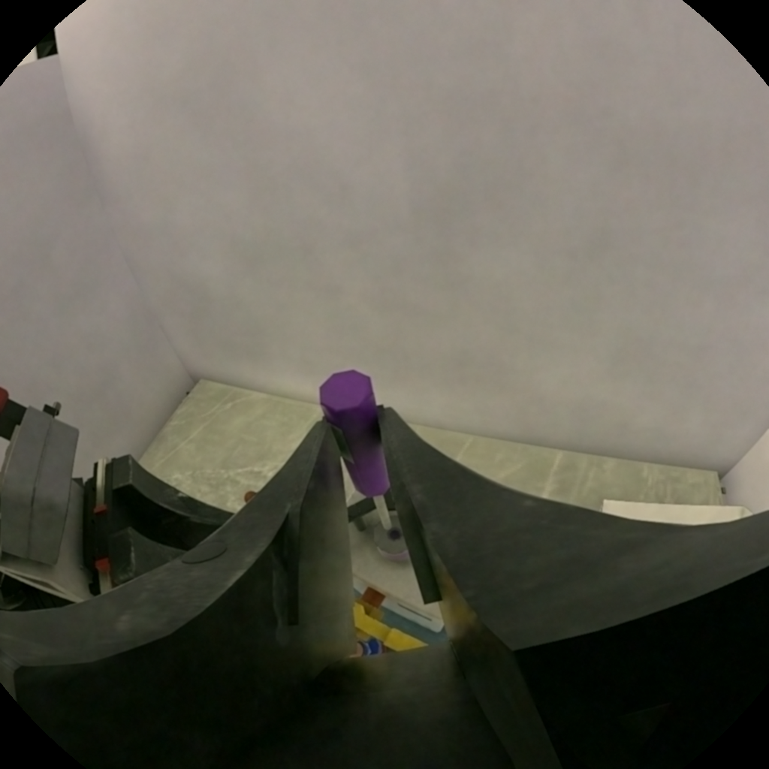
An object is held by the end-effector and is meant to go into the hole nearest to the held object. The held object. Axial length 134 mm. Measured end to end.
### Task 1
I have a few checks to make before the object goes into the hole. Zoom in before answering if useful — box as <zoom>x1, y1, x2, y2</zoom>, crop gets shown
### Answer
<zoom>330, 480, 430, 580</zoom>
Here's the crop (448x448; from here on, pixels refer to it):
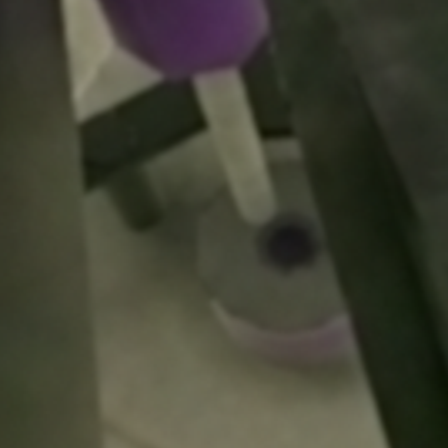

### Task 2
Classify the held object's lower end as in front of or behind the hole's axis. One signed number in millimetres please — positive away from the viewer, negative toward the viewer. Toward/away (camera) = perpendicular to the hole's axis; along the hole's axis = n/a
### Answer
2.3

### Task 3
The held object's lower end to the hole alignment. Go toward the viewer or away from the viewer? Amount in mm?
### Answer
toward, 2.3 mm

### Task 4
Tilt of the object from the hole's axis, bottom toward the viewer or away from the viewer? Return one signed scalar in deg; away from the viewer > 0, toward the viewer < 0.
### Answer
2.7

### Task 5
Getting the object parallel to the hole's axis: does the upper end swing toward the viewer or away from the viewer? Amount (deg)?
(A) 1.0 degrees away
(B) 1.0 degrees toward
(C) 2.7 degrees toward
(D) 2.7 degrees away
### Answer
D

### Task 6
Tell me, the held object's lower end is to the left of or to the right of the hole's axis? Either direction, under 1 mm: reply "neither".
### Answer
left

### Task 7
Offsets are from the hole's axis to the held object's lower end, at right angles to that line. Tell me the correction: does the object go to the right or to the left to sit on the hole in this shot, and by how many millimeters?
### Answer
To the right, 2.5 millimeters

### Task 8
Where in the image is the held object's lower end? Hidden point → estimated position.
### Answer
(260, 215)

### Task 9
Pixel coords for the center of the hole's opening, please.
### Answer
(288, 243)

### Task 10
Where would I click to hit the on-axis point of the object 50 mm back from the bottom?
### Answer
(217, 80)

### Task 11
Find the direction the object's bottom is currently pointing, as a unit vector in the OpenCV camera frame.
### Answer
[0.11, 0.67, 0.73]

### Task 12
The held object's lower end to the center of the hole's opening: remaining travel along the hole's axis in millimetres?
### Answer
8.4 mm

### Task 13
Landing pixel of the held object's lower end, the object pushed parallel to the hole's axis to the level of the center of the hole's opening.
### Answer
(267, 234)

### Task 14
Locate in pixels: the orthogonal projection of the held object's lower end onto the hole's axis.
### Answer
(282, 224)
